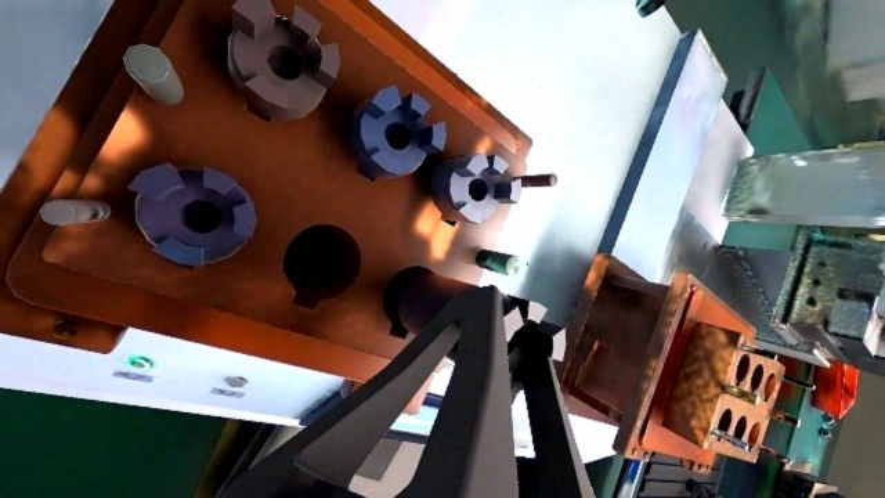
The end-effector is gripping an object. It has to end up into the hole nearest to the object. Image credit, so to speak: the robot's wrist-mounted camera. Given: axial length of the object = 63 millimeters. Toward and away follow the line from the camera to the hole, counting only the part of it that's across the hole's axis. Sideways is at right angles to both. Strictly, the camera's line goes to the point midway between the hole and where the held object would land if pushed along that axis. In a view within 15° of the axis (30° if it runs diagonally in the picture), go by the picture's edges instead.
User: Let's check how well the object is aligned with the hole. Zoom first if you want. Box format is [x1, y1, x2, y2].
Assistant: [350, 200, 560, 410]
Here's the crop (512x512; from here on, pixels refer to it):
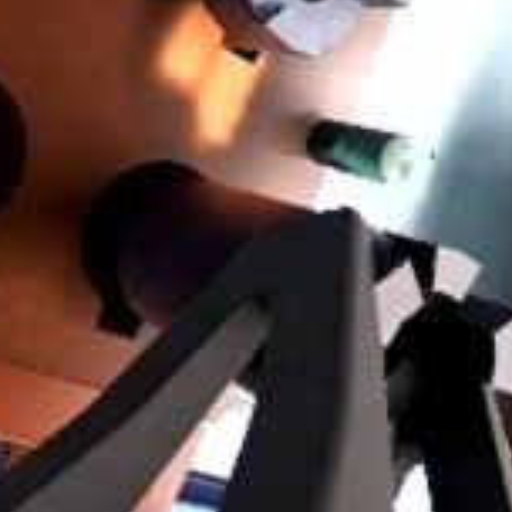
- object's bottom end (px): (189, 255)
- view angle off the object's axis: 31 degrees
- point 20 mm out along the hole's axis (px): (204, 281)
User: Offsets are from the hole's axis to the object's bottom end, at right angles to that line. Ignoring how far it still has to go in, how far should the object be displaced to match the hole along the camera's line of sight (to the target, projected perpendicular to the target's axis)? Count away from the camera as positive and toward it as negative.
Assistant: -3 mm
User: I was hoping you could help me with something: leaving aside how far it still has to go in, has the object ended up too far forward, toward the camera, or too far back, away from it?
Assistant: back
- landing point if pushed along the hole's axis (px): (173, 246)
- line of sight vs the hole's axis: 29 degrees
